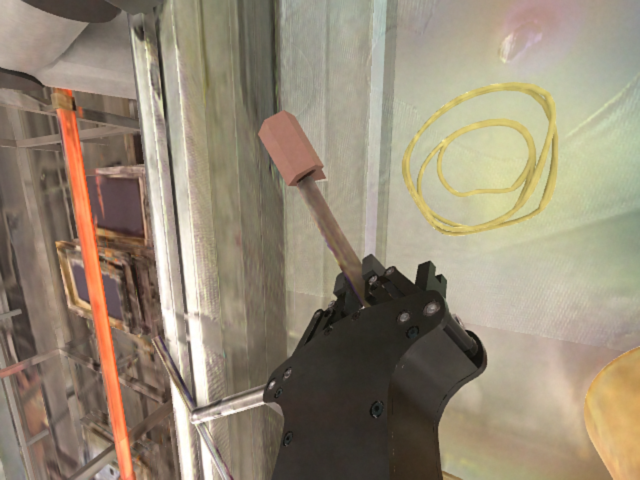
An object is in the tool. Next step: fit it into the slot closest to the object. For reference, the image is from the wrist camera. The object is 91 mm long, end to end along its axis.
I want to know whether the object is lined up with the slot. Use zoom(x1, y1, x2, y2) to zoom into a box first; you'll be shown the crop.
zoom(260, 160, 360, 260)
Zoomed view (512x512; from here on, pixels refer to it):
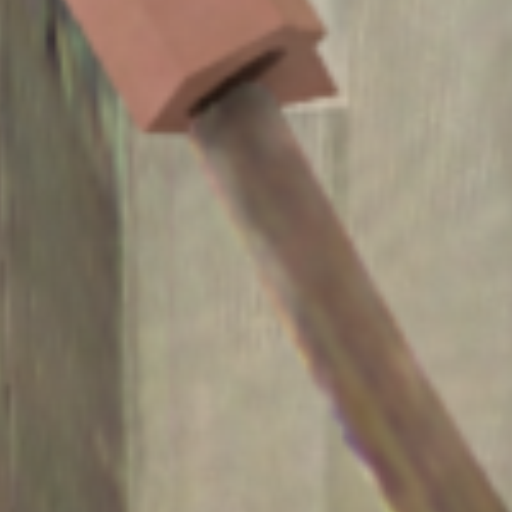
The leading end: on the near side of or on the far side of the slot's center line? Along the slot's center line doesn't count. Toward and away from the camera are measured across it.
Far side
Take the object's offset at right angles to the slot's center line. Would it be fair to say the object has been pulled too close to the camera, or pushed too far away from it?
pushed
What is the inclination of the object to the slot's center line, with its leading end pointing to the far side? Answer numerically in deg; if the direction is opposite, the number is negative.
10
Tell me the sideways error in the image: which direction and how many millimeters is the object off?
Left, 3 mm
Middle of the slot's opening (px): x=235, y=83
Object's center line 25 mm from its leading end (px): x=316, y=270
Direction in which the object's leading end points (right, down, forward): [-0.48, -0.85, 0.22]
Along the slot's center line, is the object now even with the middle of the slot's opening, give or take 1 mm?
Yes
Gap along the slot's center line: 0.1 cm
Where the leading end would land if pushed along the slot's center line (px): x=220, y=103
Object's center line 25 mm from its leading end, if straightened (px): x=320, y=276
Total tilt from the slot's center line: 10°
